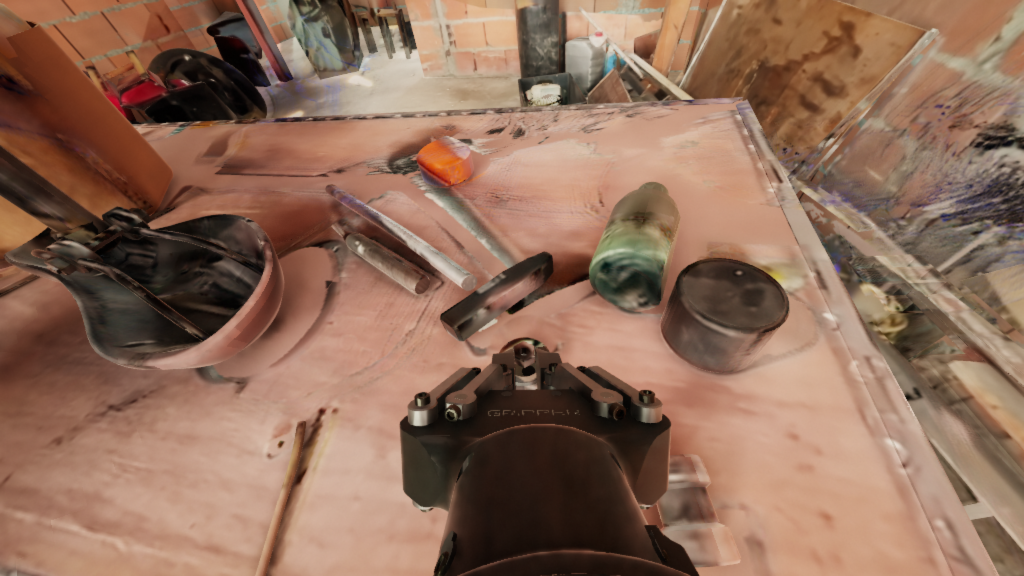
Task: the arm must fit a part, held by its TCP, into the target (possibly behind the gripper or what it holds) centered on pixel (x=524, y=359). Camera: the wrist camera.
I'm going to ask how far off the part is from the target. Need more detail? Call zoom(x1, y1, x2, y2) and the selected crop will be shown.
zoom(480, 320, 580, 420)
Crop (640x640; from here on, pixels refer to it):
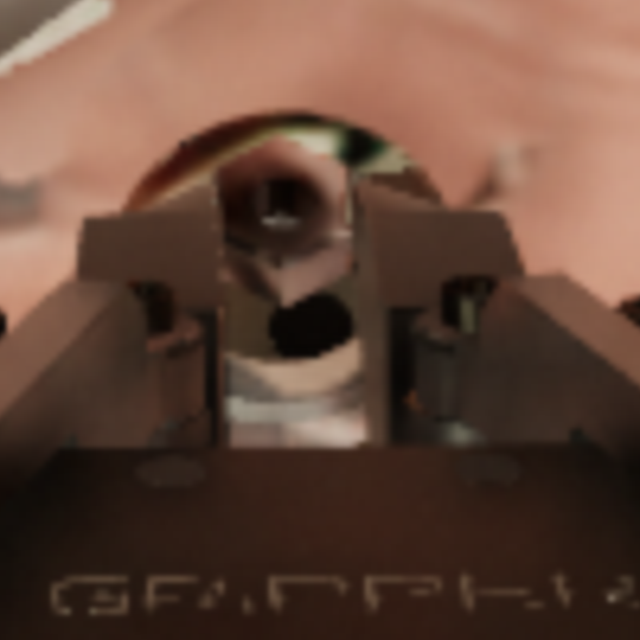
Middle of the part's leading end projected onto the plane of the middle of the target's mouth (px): [281, 252]
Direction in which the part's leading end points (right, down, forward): [0.01, 0.63, 0.77]
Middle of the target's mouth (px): [282, 252]
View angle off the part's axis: 28 deg
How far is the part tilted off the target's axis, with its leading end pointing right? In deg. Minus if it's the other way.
-4
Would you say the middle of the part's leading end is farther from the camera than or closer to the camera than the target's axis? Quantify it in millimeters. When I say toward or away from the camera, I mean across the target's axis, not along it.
0.0 mm
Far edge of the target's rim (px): [268, 151]
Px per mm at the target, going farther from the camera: 8.3
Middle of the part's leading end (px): [280, 243]
